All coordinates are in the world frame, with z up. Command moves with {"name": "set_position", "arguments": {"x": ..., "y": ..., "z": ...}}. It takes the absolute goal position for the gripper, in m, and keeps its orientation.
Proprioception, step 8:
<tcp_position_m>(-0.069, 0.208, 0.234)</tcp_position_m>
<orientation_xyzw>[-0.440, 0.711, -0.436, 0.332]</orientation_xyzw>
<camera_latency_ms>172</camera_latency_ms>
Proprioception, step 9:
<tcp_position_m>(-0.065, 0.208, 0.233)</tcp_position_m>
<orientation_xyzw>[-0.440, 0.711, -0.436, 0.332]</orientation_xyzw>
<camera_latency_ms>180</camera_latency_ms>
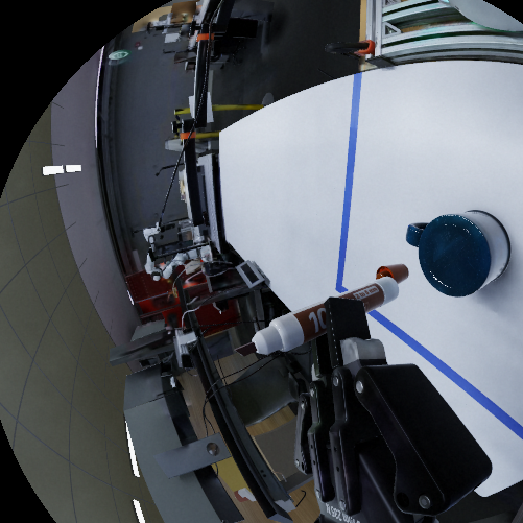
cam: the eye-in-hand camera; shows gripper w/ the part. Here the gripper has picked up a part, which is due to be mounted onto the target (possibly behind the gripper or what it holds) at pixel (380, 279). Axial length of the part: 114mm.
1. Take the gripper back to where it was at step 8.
{"name": "set_position", "arguments": {"x": -0.069, "y": 0.208, "z": 0.234}}
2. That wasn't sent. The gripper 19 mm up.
{"name": "set_position", "arguments": {"x": -0.065, "y": 0.208, "z": 0.252}}
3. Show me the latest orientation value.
[-0.440, 0.711, -0.436, 0.332]
